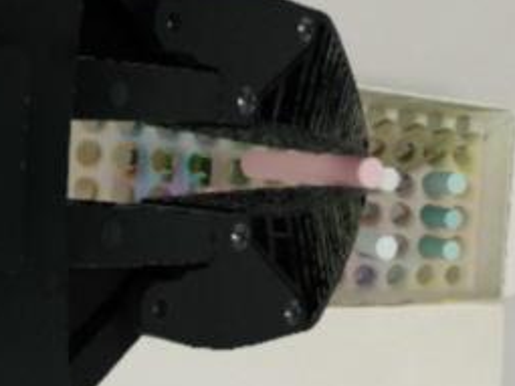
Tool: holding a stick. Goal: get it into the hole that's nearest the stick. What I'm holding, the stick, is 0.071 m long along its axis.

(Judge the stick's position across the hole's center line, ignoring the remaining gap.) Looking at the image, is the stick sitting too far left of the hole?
Yes
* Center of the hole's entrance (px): (236, 168)
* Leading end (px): (252, 164)
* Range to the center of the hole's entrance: 28.9 cm
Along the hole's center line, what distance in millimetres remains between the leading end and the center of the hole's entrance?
Unclear from nearly end-on: roughly 23 to 53 mm. A look from the side would settle it.
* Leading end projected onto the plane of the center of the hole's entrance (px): (230, 162)
